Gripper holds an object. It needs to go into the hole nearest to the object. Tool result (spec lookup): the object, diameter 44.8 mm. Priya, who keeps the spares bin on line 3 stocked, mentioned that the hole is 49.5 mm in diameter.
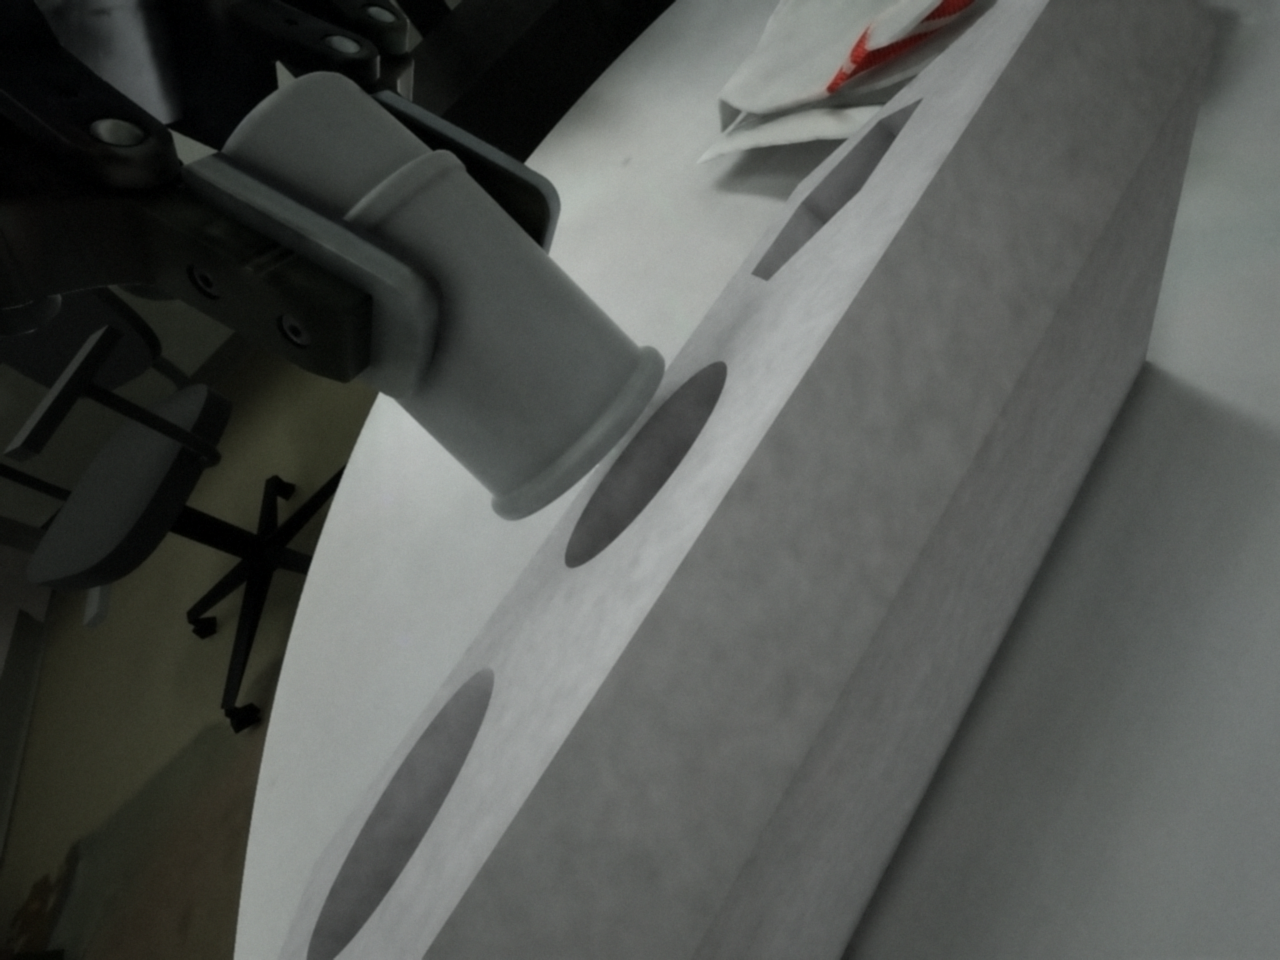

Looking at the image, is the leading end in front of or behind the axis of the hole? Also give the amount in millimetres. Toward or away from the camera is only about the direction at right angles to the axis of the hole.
behind, 4.8 mm
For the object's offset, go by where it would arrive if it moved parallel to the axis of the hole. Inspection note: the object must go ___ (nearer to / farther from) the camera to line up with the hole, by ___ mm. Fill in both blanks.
Nearer to, 4.8 mm
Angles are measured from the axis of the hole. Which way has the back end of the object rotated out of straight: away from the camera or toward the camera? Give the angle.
Toward the camera, 8°
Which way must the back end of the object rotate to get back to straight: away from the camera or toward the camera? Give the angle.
Away from the camera, 8°
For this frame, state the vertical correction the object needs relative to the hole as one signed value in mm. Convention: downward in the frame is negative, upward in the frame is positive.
+3.2 mm
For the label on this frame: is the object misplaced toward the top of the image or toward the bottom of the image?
Bottom
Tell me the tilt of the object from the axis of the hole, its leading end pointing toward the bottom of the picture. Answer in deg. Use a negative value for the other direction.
+8
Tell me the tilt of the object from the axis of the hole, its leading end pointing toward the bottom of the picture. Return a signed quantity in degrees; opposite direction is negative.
+8
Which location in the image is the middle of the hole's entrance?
(641, 461)
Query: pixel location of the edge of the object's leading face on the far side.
(566, 421)
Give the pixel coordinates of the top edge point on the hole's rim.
(718, 361)
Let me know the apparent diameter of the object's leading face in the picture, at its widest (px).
227 px
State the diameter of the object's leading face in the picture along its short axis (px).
58 px
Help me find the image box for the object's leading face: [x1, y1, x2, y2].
[504, 359, 669, 524]
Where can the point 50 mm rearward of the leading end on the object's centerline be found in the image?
(380, 236)
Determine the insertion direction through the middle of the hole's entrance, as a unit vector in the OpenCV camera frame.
[0.78, 0.59, 0.22]
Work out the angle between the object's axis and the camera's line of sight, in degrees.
76 degrees
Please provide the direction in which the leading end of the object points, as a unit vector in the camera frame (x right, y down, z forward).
[0.66, 0.66, 0.36]
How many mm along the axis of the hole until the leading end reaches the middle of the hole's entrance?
11.2 mm
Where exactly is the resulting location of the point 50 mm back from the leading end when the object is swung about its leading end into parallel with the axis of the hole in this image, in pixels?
(364, 271)
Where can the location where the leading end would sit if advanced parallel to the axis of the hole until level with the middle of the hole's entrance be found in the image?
(627, 471)
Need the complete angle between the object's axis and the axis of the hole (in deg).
11 degrees
